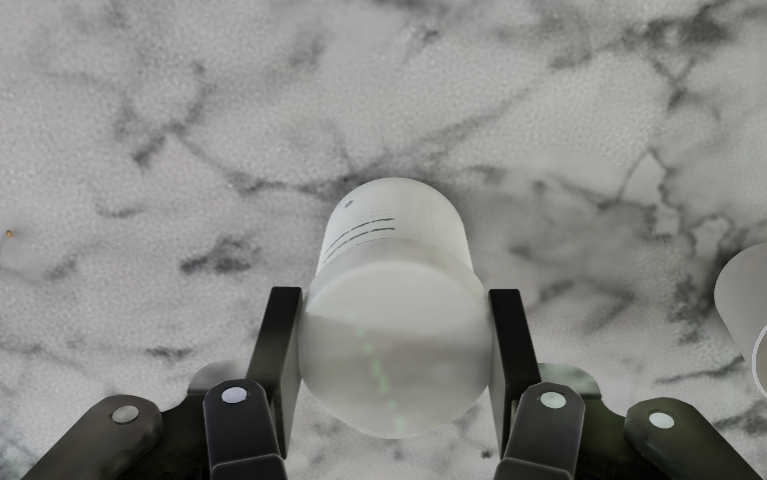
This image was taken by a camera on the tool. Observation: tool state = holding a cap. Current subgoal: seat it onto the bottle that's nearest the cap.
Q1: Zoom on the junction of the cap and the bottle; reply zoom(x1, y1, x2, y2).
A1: zoom(150, 10, 620, 480)
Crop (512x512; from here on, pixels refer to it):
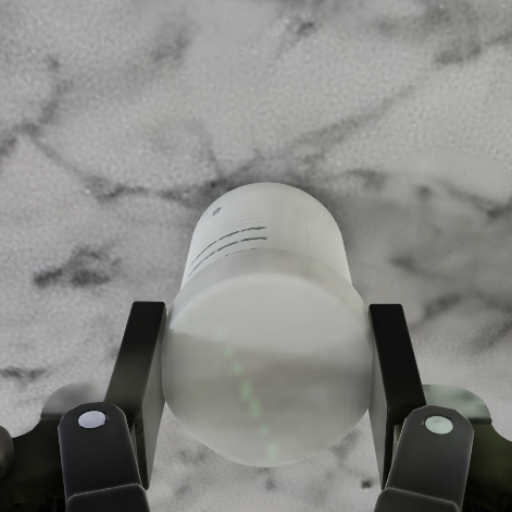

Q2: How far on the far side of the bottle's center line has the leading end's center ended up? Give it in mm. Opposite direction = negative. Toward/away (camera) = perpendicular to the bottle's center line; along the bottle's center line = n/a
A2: -19

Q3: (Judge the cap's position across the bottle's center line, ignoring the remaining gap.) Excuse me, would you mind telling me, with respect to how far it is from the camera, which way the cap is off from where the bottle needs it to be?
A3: Too near the camera

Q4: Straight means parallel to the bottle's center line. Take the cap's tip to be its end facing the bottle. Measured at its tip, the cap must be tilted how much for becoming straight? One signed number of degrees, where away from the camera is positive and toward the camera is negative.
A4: +2°

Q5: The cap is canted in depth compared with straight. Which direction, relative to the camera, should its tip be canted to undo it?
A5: Away from the camera
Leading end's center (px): [268, 342]
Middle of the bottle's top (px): [265, 397]
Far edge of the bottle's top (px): [263, 467]
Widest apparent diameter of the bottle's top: 167 px
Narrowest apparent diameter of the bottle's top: 144 px
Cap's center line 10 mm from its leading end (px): [267, 365]
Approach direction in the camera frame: [0.02, -0.37, 0.93]
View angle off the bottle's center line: 31 deg

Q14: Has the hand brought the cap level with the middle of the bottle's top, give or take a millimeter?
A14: No
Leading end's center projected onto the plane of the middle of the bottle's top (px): [268, 326]
